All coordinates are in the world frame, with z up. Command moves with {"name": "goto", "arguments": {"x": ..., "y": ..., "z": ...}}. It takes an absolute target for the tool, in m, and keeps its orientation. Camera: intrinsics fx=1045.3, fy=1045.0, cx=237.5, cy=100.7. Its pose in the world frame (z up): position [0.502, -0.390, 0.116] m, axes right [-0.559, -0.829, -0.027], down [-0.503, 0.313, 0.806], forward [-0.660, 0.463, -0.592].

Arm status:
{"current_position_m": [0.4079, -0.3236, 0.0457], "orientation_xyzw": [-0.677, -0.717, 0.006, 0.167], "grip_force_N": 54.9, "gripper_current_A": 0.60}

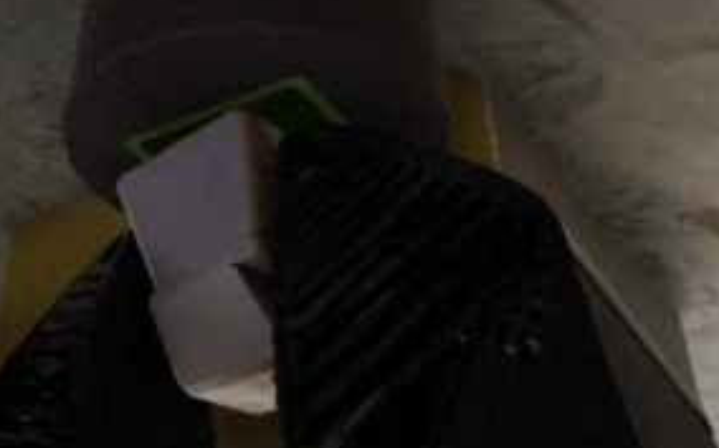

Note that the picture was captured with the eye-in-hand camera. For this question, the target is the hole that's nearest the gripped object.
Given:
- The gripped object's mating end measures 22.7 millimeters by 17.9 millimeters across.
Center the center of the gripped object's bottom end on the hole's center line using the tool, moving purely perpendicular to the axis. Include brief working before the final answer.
Now at [0.4079, -0.3236, 0.0457]
Move by [-0.0057, -0.0011, 0.0000]
x: 0.4079 - 0.0057 = 0.4022
y: -0.3236 - 0.0011 = -0.3247
z: 0.0457 + 0.0000 = 0.0457
Answer: {"name": "goto", "arguments": {"x": 0.4022, "y": -0.3247, "z": 0.0457}}

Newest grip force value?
54.9 N
